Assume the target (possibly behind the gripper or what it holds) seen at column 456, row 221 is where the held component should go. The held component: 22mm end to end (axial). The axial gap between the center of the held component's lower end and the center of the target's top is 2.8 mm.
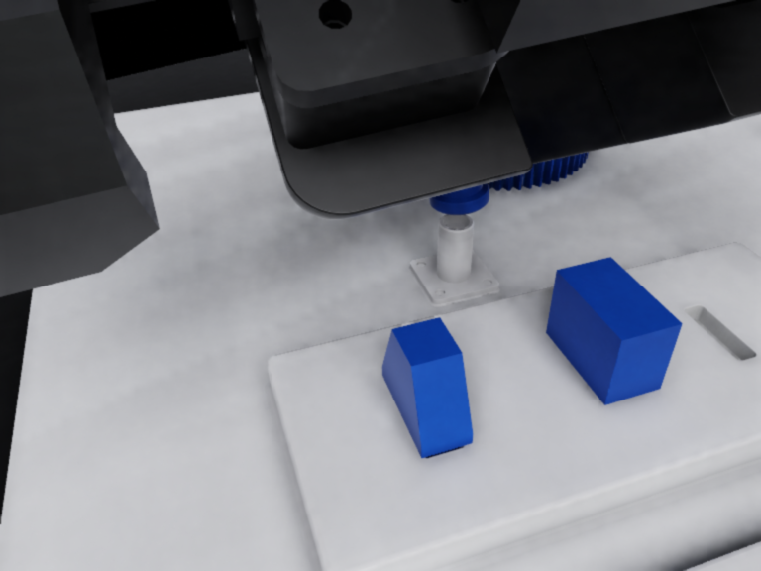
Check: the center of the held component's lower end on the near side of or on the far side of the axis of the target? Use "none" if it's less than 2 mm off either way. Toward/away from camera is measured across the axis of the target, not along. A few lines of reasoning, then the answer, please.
Lower end at [459, 200], target at [456, 221]
Gap along the axis ≈ 2.8 mm
Pushed straight on, it lands at [458, 210]
Its miss has a component of 11.1 px to the far side
Scale that way ≈ 2.25 px/mm
Offset = 11.1 / 2.25 = 4.9 mm
Answer: far side
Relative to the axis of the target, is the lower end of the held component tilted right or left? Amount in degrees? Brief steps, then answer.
Lower end at [459, 200]
10 mm back along its center line: [457, 162]
If it were straight, that would be at [461, 162]
The difference has a component of 4.1 px left
At about 4.41 px/mm, that's 4.1 / 4.41 = 0.9 mm
Its upper end leans asin(0.9 / 10) = 5° that way, so its lower end points right
Answer: right, 5°
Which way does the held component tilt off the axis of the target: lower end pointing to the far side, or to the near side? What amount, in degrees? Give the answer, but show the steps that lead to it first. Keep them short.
If it were straight, the held component would be seen about 59° from end-on
It's seen about 59° from end-on
Its upper end leans 59 - 59 = 0°
Answer: 0°
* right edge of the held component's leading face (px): [489, 199]
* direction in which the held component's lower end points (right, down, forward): [0.12, 0.79, 0.60]
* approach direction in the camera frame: [0.03, 0.79, 0.62]
